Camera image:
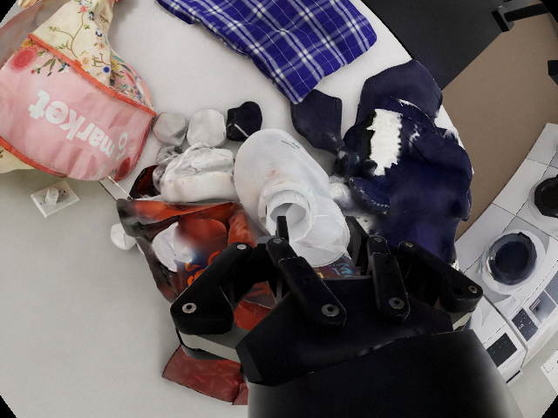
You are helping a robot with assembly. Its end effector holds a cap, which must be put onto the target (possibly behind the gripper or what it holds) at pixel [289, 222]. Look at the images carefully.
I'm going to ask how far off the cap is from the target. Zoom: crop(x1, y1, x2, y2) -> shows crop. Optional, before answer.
crop(230, 130, 380, 280)
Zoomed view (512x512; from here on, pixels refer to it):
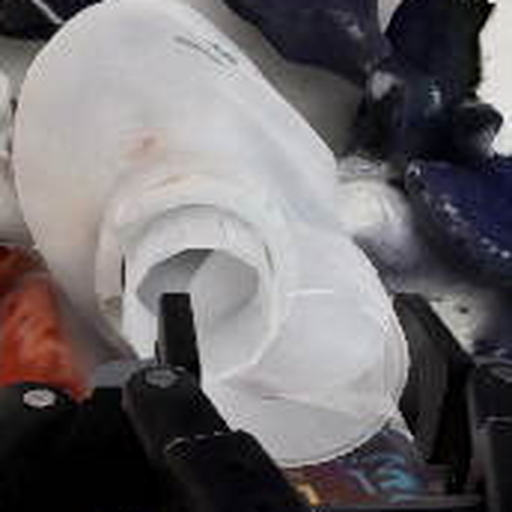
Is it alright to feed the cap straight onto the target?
No. Tilt the cap's back end 6° closer to the camera, pivoting on its leading end. Move the cap 18.7 mm left and 4.8 mm farther from the camera. Then guide it straight on.
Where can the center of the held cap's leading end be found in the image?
(284, 317)
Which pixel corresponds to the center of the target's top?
(201, 314)
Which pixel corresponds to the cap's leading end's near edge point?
(266, 225)
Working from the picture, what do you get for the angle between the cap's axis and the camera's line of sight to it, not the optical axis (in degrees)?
31
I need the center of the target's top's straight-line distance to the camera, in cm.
19.7 cm
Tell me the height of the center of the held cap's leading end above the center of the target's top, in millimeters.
22.0
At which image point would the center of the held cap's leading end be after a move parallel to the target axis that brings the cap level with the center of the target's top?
(271, 281)
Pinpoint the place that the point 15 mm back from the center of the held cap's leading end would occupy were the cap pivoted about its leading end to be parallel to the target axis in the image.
(294, 347)
